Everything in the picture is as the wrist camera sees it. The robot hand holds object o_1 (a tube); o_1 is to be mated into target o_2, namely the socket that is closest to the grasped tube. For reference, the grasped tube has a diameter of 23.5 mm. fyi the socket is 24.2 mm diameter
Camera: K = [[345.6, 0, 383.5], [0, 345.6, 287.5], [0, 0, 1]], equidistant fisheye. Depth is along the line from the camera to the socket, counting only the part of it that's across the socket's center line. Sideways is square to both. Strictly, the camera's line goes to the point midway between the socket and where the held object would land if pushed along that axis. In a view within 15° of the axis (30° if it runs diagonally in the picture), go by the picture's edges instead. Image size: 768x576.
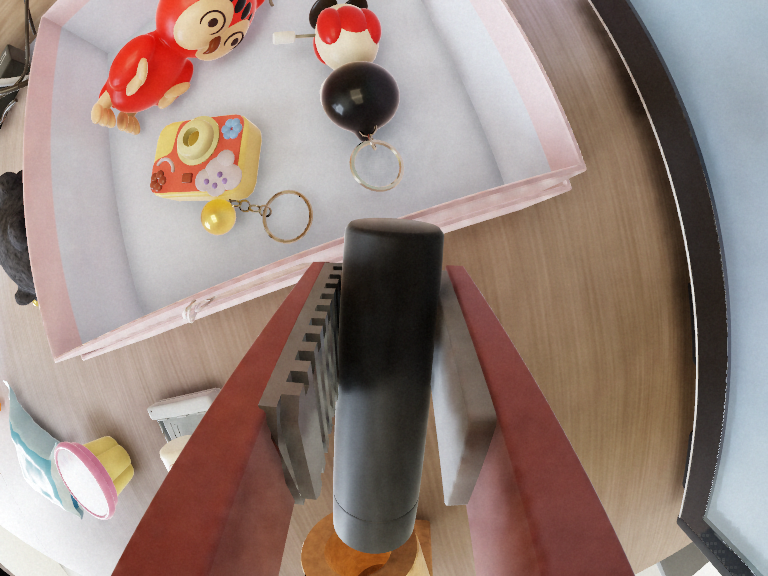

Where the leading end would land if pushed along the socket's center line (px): (388, 554)
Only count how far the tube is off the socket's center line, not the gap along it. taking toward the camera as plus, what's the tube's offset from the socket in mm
+7.5 mm
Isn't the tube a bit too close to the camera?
Yes
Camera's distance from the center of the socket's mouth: 13.2 cm
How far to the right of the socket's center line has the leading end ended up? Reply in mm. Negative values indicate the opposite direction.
8.7
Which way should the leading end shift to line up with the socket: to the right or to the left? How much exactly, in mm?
8.7 mm left
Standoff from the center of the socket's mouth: 22.5 mm
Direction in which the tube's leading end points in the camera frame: [-0.06, 0.94, 0.33]
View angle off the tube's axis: 32°
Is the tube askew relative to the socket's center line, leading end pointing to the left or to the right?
Left
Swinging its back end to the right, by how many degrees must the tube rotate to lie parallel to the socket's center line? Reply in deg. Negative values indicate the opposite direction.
-13
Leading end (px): (373, 521)
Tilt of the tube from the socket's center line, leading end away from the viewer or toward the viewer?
Away
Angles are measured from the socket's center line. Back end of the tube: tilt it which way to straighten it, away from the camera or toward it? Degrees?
Away from the camera, 7°
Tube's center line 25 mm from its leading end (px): (377, 470)
